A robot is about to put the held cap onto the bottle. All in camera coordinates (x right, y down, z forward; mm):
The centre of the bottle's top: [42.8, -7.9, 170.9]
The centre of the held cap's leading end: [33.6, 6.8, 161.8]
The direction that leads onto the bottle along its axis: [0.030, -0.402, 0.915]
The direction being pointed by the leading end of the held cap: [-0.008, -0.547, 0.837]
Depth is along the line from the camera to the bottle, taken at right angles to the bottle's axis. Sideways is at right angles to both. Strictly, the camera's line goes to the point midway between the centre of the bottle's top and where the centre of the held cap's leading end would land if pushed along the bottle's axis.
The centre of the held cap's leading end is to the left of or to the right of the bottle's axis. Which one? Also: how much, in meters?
0.012 m left

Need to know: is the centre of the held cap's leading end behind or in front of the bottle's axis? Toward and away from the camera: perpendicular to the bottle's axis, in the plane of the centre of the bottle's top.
Behind

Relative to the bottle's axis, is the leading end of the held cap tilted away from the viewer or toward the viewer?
Toward
